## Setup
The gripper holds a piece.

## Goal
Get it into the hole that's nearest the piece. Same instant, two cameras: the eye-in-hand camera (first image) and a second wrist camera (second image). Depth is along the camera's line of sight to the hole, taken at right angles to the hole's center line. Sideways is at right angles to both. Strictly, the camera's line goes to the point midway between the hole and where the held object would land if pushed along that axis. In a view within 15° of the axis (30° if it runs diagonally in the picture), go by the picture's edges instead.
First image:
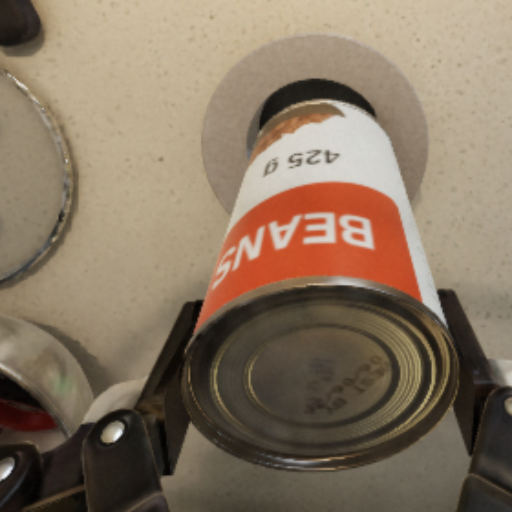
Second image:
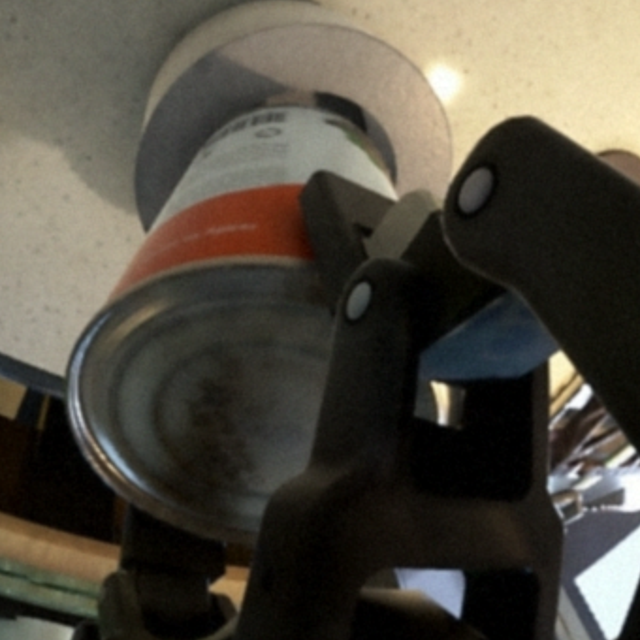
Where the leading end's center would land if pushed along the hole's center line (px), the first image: [324, 158]
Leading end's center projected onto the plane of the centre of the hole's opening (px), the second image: [282, 190]
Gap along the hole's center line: 12.5 mm
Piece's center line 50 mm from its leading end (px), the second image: [281, 276]
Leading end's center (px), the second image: [288, 206]
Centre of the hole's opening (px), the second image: [301, 187]
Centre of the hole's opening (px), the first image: [316, 147]
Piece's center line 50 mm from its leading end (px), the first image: [323, 231]

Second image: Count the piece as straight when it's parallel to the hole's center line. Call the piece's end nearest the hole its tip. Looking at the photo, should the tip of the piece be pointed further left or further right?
It should be pointed further left.

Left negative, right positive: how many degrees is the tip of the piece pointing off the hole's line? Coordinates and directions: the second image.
9°
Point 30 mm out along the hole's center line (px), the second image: [319, 227]

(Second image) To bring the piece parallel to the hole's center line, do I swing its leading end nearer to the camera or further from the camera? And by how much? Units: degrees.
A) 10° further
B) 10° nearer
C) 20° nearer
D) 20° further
B

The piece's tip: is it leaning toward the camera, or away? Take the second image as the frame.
away
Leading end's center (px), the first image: [323, 165]
